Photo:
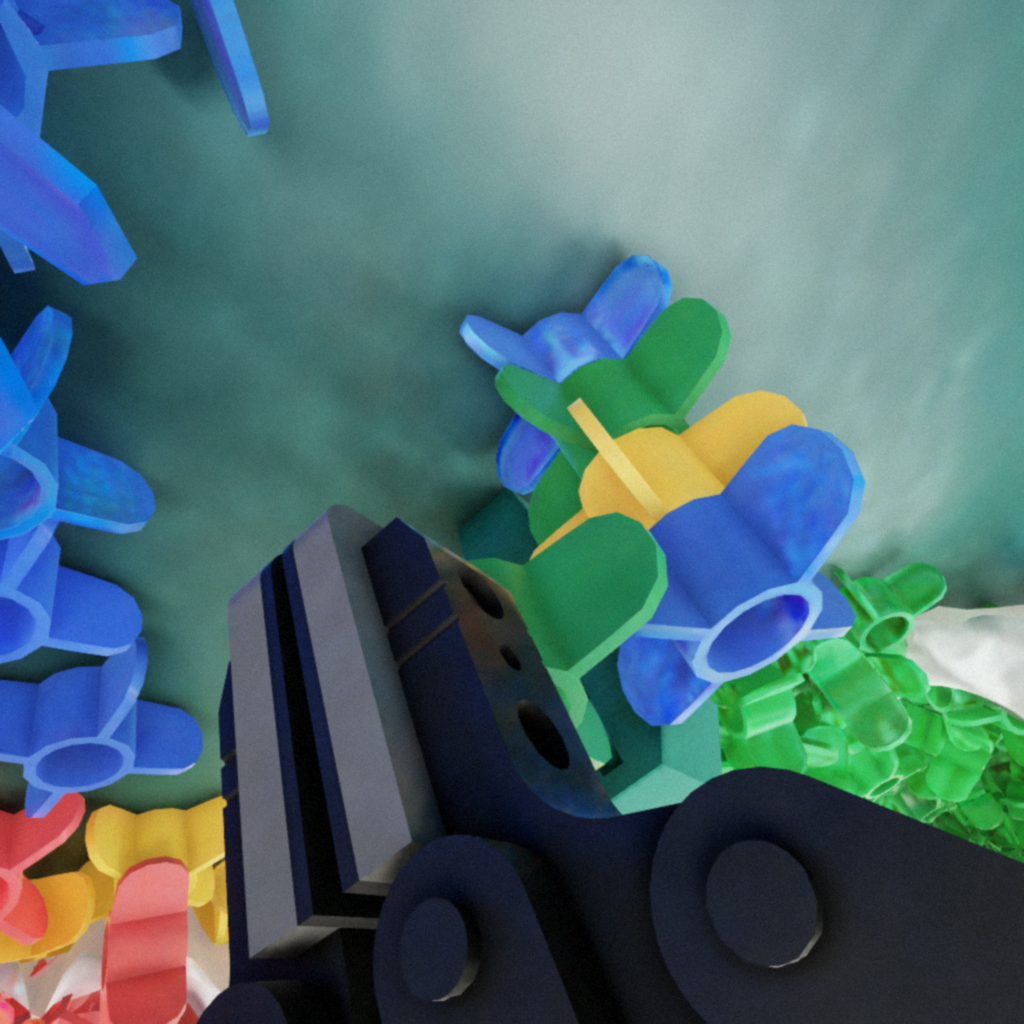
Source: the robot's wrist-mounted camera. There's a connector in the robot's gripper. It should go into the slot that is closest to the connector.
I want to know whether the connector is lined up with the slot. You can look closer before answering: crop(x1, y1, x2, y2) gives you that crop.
crop(530, 630, 830, 930)
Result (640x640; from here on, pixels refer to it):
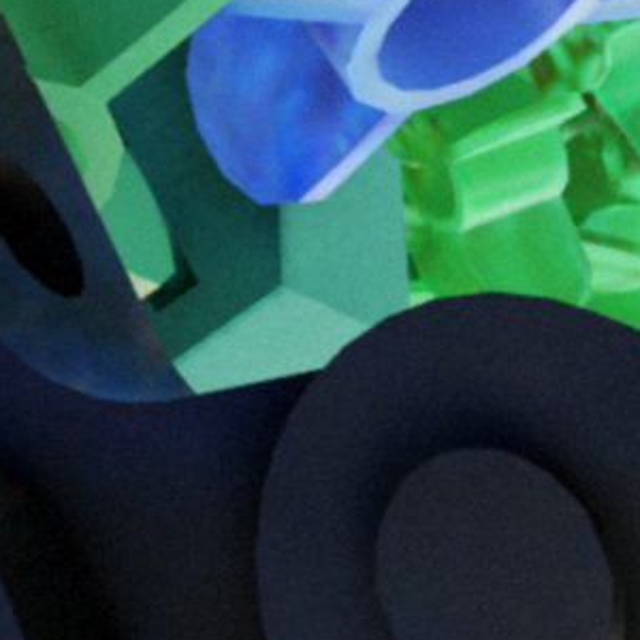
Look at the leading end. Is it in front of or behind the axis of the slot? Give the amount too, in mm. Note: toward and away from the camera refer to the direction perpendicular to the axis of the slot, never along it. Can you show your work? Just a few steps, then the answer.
Leading end at (142, 213), slot at (124, 191)
Gap along the axis ≈ 17.8 mm
Pushed straight in, it lands at (244, 261)
Its miss has a component of 137.9 px toward the viewer
Scale that way ≈ 10.37 px/mm
Offset = 137.9 / 10.37 = 13.3 mm
Answer: in front, 13.3 mm
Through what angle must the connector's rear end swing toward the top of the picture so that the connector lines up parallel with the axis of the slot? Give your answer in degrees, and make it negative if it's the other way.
-3
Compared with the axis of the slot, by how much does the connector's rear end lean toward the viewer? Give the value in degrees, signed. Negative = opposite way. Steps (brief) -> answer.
Leading end at (142, 213)
10 mm back along its center line: (68, 169)
If it were straight, that would be at (74, 181)
The difference has a component of 11.0 px away from the viewer
At about 11.89 px/mm, that's 11.0 / 11.89 = 0.9 mm
Its rear end leans asin(0.9 / 10) = 5° that way, so its leading end points toward the viewer
Answer: -5
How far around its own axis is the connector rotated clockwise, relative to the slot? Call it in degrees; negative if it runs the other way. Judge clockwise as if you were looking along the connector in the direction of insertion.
1
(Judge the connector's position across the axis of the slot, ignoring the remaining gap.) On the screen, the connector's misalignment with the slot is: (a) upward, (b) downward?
(b) downward
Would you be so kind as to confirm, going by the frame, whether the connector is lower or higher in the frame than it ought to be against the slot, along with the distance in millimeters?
Lower, 0.9 mm
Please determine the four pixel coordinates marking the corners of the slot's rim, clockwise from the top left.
(57, 110), (94, 81), (198, 283), (156, 313)
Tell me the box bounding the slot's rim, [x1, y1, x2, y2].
[57, 81, 198, 313]
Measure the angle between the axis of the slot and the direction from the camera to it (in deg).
32°
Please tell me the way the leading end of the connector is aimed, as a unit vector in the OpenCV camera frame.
[0.60, 0.51, 0.62]
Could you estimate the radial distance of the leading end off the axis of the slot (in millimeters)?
13.3 mm
